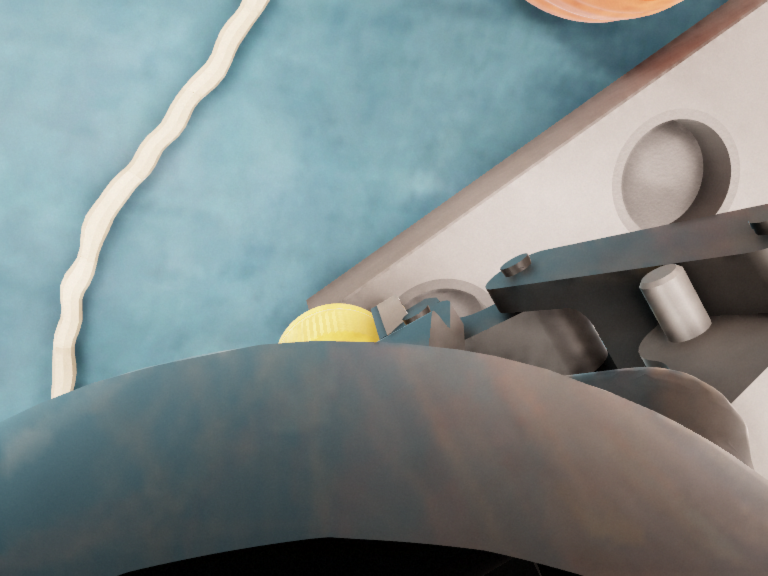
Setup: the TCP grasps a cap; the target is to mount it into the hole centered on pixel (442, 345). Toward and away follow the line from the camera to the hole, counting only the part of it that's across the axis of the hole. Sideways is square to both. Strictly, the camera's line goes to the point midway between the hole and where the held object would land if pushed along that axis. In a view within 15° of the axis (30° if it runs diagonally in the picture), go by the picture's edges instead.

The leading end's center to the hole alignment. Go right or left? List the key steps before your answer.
Leading end at (337, 362), hole at (442, 345)
Gap along the axis ≈ 9.6 mm
Pushed straight in, it lands at (332, 349)
Its miss has a component of 97.8 px left
Scale that way ≈ 4.0 px/mm
Offset = 97.8 / 4.0 = 24.4 mm
Final answer: Right
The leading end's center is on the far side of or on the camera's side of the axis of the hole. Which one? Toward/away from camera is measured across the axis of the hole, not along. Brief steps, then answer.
Leading end at (337, 362), hole at (442, 345)
Gap along the axis ≈ 9.6 mm
Pushed straight in, it lands at (332, 349)
Its miss has a component of 50.1 px towards the camera
Scale that way ≈ 3.72 px/mm
Offset = 50.1 / 3.72 = 13.5 mm
Final answer: Camera's side
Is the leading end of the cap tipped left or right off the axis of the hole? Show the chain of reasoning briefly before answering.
Leading end at (337, 362)
10 mm back along its center line: (339, 379)
If it were straight, that would be at (342, 378)
The difference has a component of 2.5 px left
At about 4.52 px/mm, that's 2.5 / 4.52 = 0.6 mm
Its back end leans asin(0.6 / 10) = 3° that way, so its leading end points right
Final answer: Right
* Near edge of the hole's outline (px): (416, 296)
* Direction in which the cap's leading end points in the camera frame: [-0.12, -0.26, 0.96]
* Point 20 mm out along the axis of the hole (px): (464, 374)
